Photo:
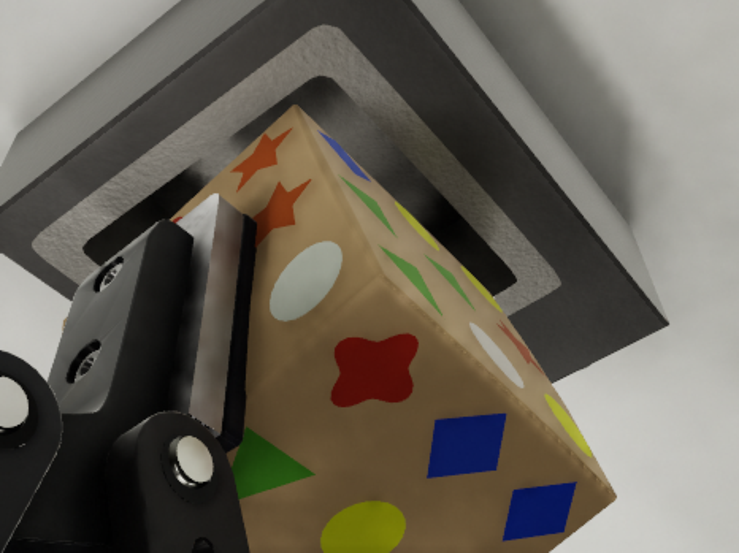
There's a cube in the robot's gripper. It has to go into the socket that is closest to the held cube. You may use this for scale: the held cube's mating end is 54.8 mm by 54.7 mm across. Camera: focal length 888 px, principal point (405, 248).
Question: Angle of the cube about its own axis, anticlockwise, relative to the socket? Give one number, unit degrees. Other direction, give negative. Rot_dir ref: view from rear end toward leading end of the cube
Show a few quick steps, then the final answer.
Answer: Across its leading end, its midline runs from (181, 399) to (399, 202)
Matched to the socket, that would run from (178, 398) to (402, 204)
So it's rolled about 1° anticlockwise
Answer: 1
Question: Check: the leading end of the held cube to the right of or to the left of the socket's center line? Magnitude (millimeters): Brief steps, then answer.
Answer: Leading end at (287, 303), socket at (305, 265)
Gap along the axis ≈ 10.7 mm
Pushed straight in, it lands at (290, 263)
Its miss has a component of 15.6 px to the left
Scale that way ≈ 5.4 px/mm
Offset = 15.6 / 5.4 = 2.9 mm
Answer: 2.9 mm left
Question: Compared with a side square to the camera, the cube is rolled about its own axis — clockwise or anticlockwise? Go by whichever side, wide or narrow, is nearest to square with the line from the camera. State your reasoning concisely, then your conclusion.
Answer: Across its leading end, its midline runs from (181, 399) to (399, 202)
Square to the camera, that would run from (138, 350) to (430, 258)
So it's rolled about 29° anticlockwise
Answer: anticlockwise
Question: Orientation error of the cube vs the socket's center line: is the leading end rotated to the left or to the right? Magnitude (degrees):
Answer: 11° left
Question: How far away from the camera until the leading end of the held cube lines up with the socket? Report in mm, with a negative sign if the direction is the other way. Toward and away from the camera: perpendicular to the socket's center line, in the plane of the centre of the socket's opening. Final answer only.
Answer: 0.3
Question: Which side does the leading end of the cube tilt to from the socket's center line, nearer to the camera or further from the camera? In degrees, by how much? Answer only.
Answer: 12° further
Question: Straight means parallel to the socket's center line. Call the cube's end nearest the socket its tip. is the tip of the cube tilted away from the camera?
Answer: yes
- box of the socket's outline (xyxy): [74, 67, 521, 409]
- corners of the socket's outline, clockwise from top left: (74, 248), (325, 67), (521, 281), (291, 409)
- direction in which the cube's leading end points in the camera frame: [-0.28, -0.48, 0.83]
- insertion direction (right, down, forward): [-0.06, -0.65, 0.76]
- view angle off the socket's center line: 41°
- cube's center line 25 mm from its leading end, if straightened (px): (281, 414)
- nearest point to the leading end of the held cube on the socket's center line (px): (304, 305)
